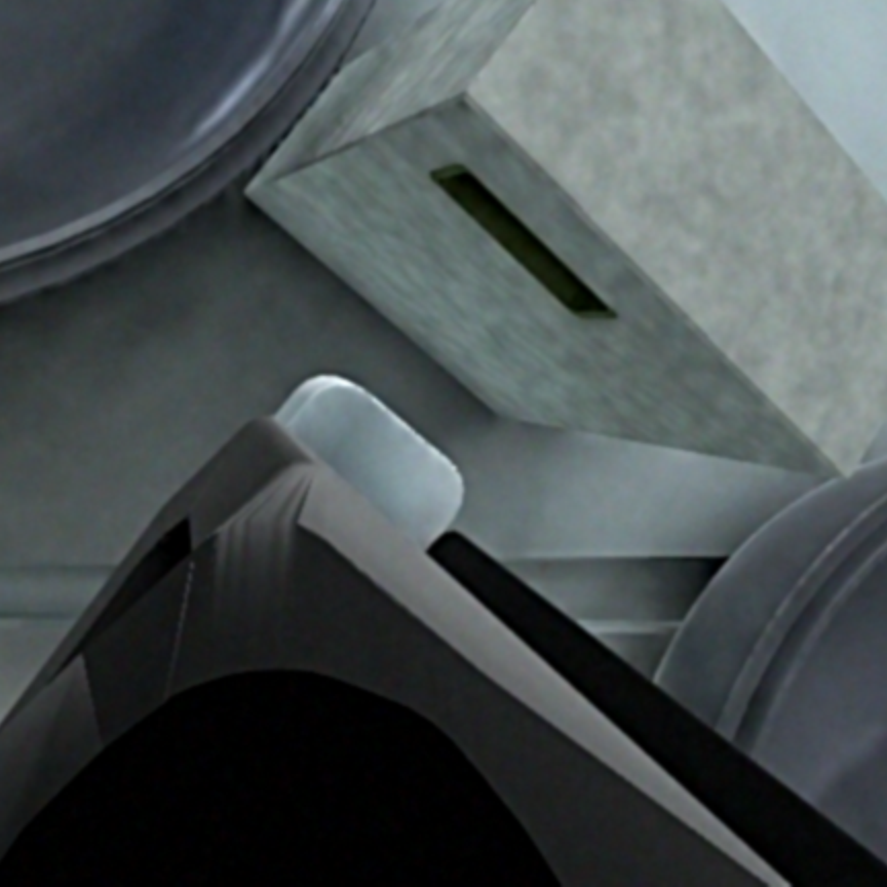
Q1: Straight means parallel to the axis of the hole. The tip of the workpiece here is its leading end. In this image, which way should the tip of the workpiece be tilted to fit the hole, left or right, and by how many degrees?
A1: Left, 2 degrees
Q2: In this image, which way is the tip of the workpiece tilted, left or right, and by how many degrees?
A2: Right, 2 degrees
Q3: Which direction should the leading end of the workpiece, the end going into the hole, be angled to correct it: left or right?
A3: left
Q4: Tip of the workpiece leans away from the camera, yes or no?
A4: No
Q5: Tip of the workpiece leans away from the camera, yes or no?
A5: No
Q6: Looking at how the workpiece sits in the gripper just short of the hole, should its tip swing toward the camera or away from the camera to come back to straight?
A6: Its tip should swing 4° away from the camera.
